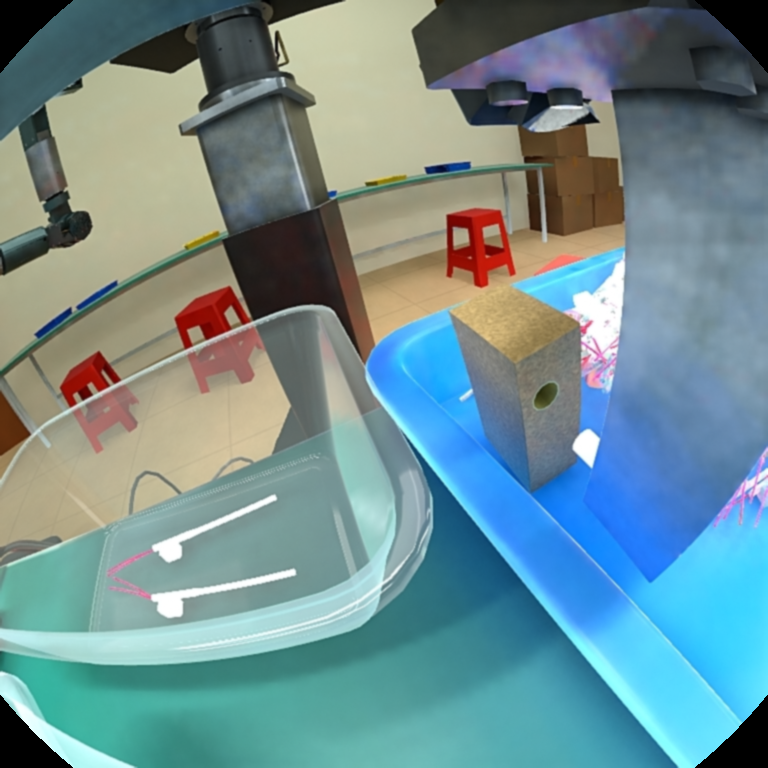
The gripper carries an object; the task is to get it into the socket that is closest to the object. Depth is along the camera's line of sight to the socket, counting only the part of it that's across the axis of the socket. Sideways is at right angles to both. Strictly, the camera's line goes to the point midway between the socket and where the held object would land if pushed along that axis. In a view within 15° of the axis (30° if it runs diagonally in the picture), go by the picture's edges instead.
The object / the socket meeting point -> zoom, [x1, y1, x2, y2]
[510, 350, 630, 470]
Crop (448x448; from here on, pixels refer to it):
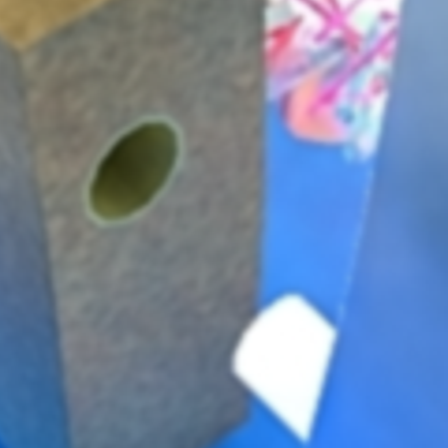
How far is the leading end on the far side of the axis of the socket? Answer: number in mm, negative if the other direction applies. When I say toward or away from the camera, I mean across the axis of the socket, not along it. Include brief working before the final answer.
Leading end at x=269, y=336, socket at x=134, y=172
Gap along the axis ≈ 15.0 mm
Pushed straight in, it lands at x=132, y=205
Its miss has a component of 19.9 px to the far side
Scale that way ≈ 7.91 px/mm
Offset = 19.9 / 7.91 = 2.5 mm
Answer: 2.5
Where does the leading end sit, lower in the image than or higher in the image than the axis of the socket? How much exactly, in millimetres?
lower, 1.8 mm
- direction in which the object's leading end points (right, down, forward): [-0.30, -0.50, 0.81]
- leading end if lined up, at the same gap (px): x=276, y=302
